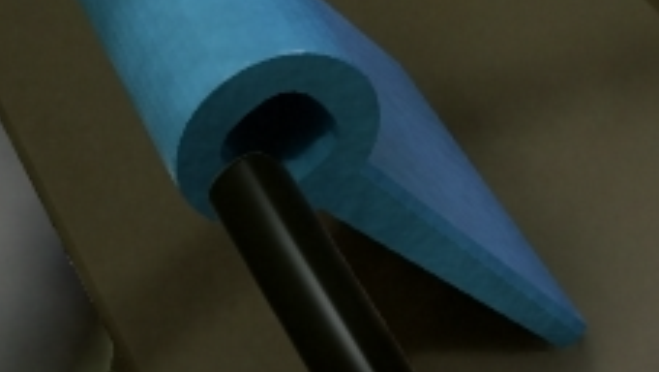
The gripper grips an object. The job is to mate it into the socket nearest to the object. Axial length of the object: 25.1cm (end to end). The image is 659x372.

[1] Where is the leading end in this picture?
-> [243, 178]
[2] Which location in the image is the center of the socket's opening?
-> [280, 143]
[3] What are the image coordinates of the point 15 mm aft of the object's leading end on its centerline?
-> [307, 283]
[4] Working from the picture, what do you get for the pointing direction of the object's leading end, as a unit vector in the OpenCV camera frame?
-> [-0.50, -0.64, 0.59]
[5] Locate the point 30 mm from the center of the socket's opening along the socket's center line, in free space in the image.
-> [395, 332]
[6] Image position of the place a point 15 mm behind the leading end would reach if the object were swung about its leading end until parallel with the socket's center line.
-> [299, 275]
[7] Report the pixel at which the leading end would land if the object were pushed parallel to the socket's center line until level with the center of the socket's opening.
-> [214, 126]
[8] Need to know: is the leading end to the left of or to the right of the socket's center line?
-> left
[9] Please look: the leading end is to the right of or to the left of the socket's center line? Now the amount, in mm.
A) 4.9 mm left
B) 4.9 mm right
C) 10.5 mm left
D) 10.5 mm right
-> A
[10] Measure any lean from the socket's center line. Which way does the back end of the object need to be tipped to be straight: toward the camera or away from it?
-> The back end needs to be tipped toward the camera.
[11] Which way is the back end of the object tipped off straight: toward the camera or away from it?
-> The back end is tipped away from the camera.
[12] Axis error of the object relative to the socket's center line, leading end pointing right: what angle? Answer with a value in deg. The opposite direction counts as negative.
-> -1.1
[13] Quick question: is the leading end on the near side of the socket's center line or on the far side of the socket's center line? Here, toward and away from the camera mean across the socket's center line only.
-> near side
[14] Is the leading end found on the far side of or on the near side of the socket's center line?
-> near side
